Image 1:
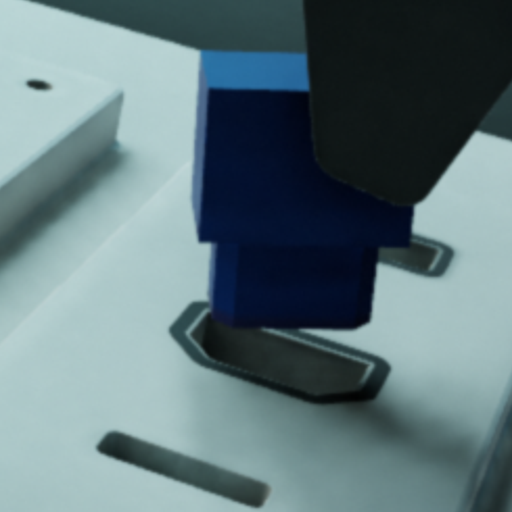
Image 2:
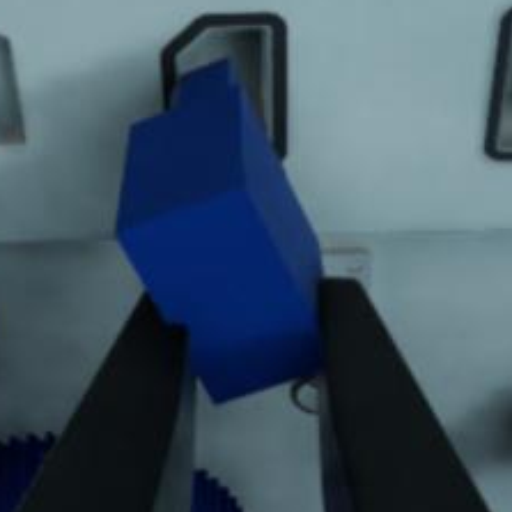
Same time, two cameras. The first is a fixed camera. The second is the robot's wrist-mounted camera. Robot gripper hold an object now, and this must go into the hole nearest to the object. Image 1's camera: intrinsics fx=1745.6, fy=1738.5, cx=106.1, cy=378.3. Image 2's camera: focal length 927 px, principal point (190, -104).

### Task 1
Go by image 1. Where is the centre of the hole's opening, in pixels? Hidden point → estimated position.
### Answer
(276, 355)

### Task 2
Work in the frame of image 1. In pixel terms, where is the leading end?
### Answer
(289, 312)

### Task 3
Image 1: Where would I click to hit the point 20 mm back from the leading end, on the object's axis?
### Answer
(305, 131)

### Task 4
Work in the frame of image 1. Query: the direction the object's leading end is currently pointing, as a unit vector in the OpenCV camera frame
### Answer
[-0.03, 0.89, 0.46]

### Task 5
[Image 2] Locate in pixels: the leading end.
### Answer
(225, 127)

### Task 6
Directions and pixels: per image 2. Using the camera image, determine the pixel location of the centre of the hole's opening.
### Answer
(225, 95)

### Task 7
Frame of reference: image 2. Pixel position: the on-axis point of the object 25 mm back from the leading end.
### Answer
(228, 291)

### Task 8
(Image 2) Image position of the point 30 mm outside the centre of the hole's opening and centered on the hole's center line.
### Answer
(232, 314)

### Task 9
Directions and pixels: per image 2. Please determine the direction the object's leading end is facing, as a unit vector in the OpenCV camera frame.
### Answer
[0.02, -0.34, 0.94]

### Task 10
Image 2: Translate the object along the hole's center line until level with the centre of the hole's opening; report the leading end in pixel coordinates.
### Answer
(224, 96)

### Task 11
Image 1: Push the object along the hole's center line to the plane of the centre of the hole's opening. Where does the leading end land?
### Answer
(278, 356)

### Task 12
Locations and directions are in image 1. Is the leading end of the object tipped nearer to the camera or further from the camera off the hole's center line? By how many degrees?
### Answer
nearer, 1 degree
